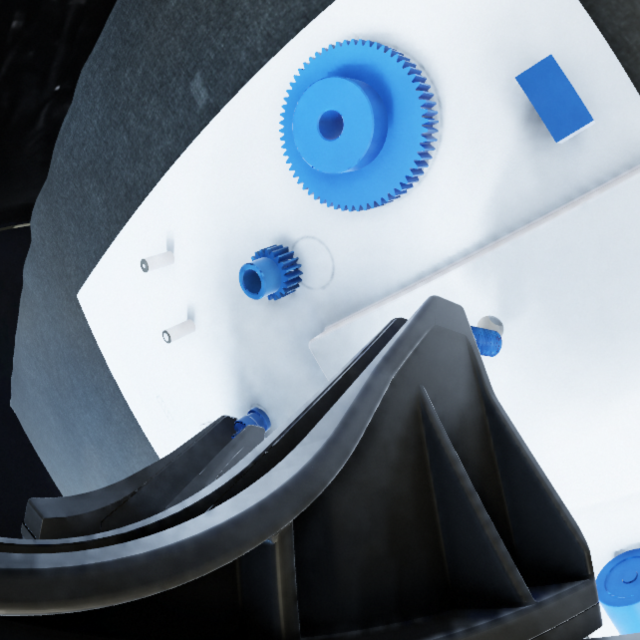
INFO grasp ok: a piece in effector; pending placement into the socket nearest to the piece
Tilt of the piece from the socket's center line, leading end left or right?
right
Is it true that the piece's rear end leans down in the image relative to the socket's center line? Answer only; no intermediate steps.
no
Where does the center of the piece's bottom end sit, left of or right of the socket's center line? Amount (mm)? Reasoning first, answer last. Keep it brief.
Leading end at x=492, y=343, socket at x=490, y=328
Gap along the axis ≈ 9.9 mm
Pushed straight in, it lands at x=499, y=331
Its miss has a component of 9.8 px right
Scale that way ≈ 2.97 px/mm
Offset = 9.8 / 2.97 = 3.3 mm
Answer: right, 3.3 mm
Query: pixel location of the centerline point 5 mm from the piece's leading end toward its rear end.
x=481, y=341
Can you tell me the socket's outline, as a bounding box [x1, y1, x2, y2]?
[477, 315, 503, 341]
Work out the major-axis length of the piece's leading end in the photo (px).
26 px
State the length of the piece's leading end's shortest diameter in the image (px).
20 px
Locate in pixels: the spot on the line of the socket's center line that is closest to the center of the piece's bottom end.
x=482, y=340
